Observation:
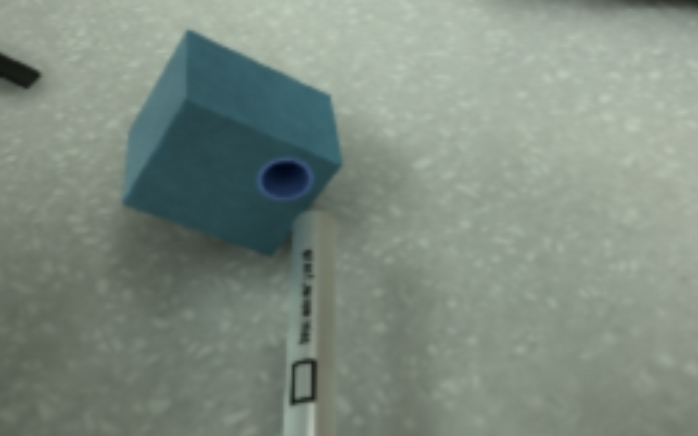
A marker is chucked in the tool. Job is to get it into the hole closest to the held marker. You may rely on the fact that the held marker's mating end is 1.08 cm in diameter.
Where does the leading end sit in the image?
(314, 223)
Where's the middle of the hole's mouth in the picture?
(285, 179)
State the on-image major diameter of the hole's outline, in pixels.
47
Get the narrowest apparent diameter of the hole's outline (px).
36
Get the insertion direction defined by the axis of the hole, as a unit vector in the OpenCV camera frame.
[-0.13, -0.70, 0.70]
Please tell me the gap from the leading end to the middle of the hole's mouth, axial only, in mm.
20.6
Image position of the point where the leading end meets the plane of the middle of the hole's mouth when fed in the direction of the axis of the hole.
(307, 171)
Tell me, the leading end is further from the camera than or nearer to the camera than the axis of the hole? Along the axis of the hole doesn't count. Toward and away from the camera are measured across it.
nearer
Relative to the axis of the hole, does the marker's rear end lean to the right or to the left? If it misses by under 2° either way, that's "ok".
left
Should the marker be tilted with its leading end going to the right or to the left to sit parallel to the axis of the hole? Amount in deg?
6° left
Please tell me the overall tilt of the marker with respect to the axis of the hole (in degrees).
6
